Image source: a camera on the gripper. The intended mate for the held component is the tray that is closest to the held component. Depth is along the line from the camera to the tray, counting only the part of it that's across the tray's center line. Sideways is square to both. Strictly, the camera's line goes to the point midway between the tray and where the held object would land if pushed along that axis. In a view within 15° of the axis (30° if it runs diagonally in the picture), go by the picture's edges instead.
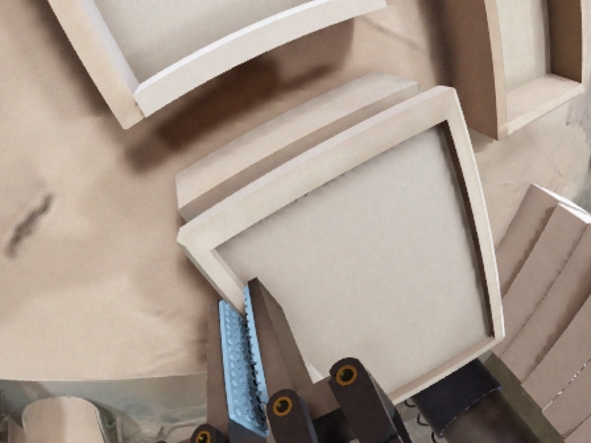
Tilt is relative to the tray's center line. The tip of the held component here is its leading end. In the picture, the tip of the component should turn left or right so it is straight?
left
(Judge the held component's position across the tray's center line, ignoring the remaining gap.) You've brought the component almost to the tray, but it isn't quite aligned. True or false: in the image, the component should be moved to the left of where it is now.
True
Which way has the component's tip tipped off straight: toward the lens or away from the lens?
Away from the lens, by 12°.
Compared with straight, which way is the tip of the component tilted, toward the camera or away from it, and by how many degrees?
Away from the camera, 12°
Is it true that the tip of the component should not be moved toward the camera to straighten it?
No
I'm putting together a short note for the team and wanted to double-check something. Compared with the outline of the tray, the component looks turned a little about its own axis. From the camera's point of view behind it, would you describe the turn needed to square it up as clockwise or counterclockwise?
Clockwise
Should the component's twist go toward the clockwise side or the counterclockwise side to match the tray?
clockwise
